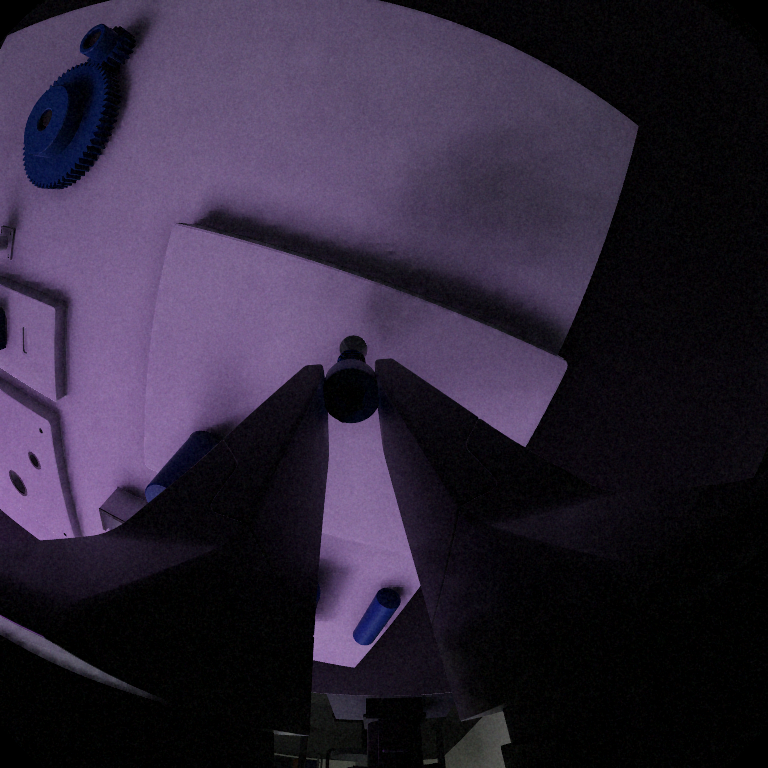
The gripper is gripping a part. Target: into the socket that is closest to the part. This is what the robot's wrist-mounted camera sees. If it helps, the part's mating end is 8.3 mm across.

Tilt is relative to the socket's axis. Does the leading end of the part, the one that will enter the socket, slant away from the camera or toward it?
away
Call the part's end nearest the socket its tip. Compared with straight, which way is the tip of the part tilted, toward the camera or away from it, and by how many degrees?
Away from the camera, 3°
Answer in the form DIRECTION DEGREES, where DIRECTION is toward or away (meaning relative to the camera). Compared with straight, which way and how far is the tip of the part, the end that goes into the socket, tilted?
away 3
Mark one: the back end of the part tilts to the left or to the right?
right
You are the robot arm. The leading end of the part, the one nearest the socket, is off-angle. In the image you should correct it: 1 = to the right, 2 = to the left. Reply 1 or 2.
1
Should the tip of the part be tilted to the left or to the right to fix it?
The tip should be tilted to the right.
